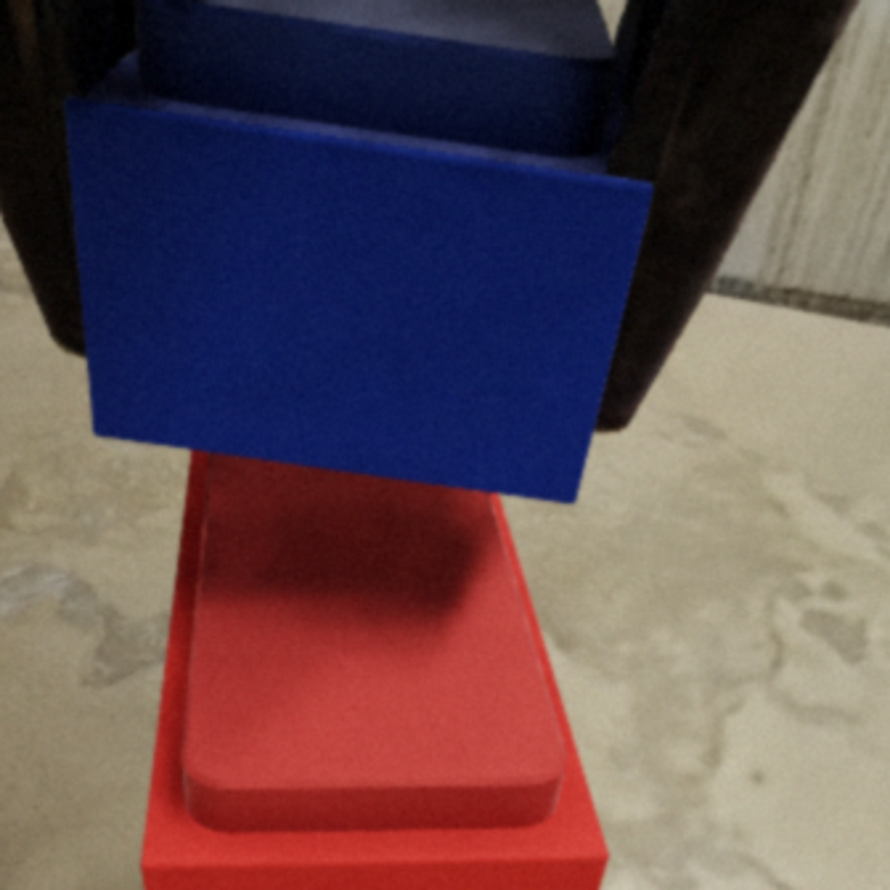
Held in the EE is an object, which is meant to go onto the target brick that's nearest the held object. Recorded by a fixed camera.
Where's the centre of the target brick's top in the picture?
(356, 547)
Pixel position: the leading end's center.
(361, 372)
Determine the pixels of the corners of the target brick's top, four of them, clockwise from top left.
(213, 396), (466, 402), (579, 781), (174, 787)
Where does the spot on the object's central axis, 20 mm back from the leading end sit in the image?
(388, 67)
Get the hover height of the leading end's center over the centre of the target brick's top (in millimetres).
15.5 mm
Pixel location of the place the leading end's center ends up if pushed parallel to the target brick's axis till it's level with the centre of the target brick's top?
(354, 548)
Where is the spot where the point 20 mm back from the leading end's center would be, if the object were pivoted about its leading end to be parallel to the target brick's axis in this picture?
(373, 65)
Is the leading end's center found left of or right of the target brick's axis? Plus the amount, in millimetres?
left, 0.1 mm
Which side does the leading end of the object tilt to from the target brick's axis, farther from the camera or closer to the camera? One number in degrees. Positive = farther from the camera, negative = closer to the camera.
0
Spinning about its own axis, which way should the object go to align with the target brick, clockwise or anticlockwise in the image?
It should go anticlockwise.
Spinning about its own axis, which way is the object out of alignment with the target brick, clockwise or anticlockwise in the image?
It's out clockwise.
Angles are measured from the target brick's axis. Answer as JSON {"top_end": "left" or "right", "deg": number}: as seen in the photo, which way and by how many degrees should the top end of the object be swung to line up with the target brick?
{"top_end": "left", "deg": 3}
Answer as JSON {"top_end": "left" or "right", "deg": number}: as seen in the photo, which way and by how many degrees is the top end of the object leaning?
{"top_end": "right", "deg": 3}
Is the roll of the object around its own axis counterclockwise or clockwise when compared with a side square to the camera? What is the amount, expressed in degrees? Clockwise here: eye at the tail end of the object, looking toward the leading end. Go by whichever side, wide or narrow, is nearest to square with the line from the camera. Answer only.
clockwise, 4°
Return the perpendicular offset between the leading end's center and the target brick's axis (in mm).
0.3 mm
